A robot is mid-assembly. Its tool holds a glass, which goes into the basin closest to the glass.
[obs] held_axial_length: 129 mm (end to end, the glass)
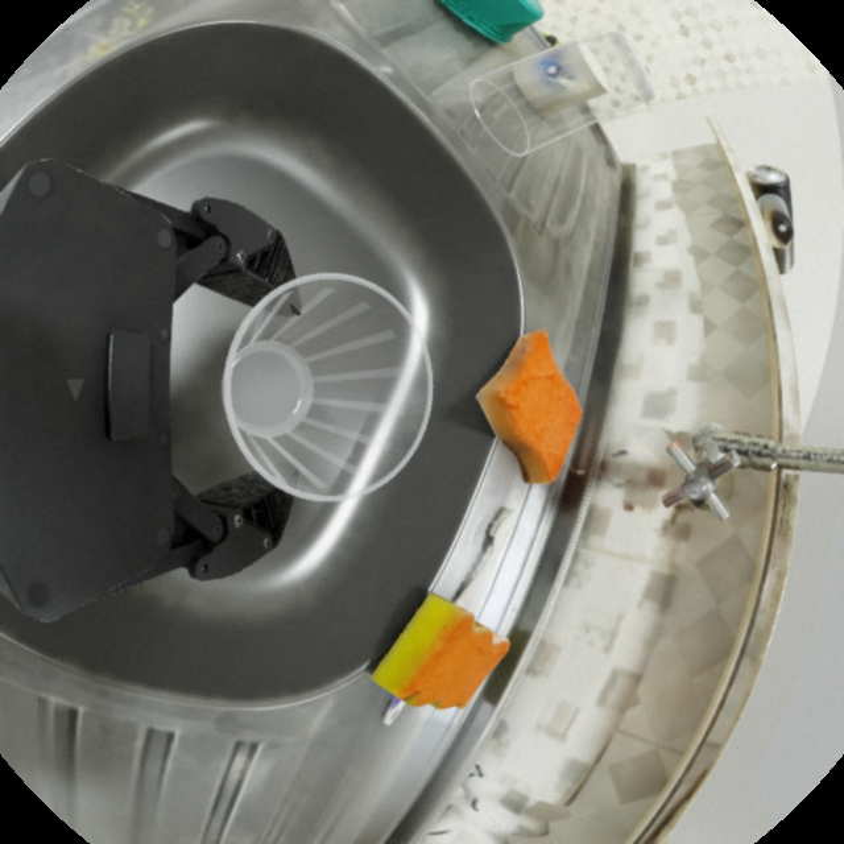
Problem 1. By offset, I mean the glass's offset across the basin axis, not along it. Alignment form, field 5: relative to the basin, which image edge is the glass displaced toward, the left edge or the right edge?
Right edge
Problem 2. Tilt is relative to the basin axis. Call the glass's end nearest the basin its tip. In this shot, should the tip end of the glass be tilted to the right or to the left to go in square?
It should be tilted to the left.
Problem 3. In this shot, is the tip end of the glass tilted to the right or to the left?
It's tilted to the right.
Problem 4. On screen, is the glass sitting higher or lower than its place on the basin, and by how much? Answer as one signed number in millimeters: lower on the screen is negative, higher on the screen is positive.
-28.4 mm
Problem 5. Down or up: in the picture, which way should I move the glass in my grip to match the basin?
up
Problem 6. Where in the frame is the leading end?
(264, 389)
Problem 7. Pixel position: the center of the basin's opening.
(224, 348)
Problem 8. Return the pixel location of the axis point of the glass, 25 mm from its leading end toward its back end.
(273, 388)
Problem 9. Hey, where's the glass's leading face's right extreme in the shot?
(304, 388)
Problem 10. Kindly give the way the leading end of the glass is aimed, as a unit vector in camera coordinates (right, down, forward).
[-0.61, -0.07, 0.79]
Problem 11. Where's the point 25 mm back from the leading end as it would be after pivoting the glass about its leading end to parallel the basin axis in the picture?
(276, 388)
